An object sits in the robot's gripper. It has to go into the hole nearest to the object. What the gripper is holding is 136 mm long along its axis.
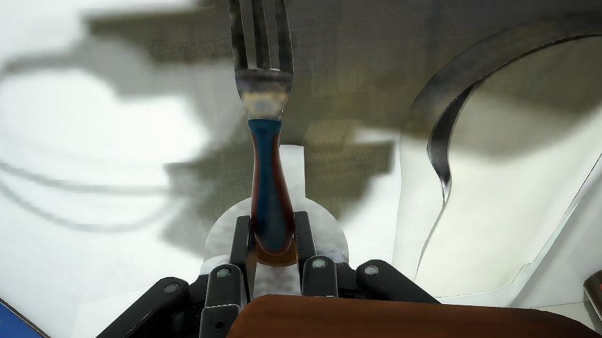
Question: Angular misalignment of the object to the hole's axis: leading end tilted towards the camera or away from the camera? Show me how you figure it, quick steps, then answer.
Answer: Leading end at (275, 252)
50 mm back along its center line: (270, 186)
If it were straight, that would be at (271, 191)
The difference has a component of 4.7 px away from the camera
At about 1.86 px/mm, that's 4.7 / 1.86 = 2.5 mm
Its back end leans asin(2.5 / 50) = 3° that way, so its leading end points towards the camera
=> Towards
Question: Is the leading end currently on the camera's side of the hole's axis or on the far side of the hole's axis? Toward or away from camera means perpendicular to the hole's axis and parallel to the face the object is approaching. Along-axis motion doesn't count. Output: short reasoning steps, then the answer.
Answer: Leading end at (275, 252), hole at (275, 249)
Gap along the axis ≈ 3.1 mm
Pushed straight in, it lands at (275, 255)
Its miss has a component of 5.8 px towards the camera
Scale that way ≈ 1.74 px/mm
Offset = 5.8 / 1.74 = 3.3 mm
=> Camera's side
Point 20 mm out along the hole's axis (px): (274, 228)
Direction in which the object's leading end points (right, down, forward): [0.02, 0.73, 0.69]
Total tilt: 3 deg
